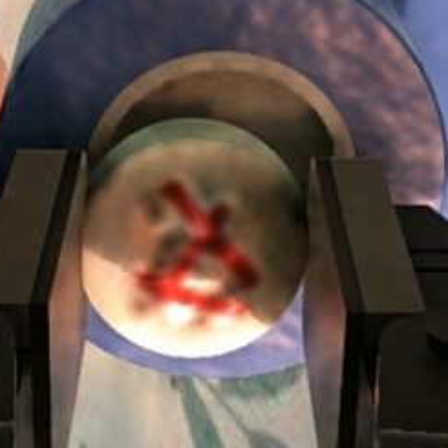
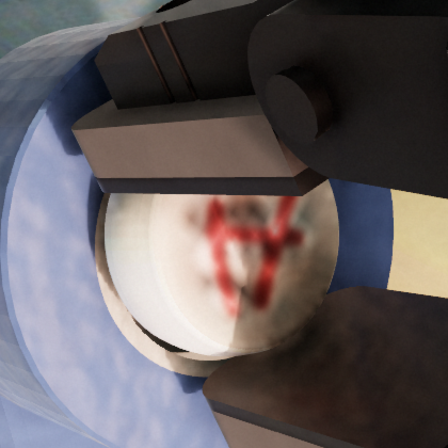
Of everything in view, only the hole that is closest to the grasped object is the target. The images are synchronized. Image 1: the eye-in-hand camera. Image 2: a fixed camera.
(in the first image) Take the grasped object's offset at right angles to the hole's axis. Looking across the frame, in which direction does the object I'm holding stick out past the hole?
To the left.
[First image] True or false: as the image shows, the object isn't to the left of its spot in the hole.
False
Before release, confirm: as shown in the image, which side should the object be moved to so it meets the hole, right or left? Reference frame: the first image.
Right
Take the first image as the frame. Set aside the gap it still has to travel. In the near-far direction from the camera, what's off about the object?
It's too far from the camera.
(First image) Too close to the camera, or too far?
Too far.
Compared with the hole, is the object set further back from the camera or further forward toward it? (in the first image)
Further back
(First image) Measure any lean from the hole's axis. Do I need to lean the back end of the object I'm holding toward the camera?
No.
